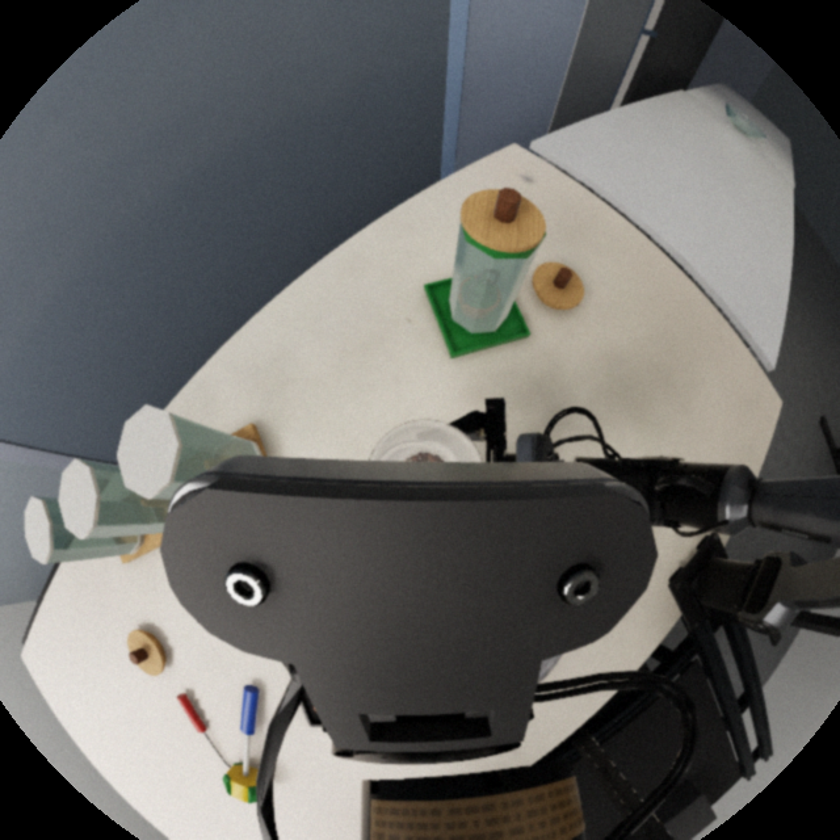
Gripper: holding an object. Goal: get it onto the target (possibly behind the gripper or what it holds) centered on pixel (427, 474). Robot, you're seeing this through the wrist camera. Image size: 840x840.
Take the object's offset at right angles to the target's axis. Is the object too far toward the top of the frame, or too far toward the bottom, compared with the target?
Too far toward the bottom
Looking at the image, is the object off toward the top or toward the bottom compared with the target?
It's off toward the bottom of the image.
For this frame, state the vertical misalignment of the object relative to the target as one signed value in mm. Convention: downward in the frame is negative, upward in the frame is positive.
-4.6 mm
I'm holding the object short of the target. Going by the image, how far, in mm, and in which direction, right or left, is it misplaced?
8.2 mm, left
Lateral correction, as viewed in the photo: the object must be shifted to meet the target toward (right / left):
Right
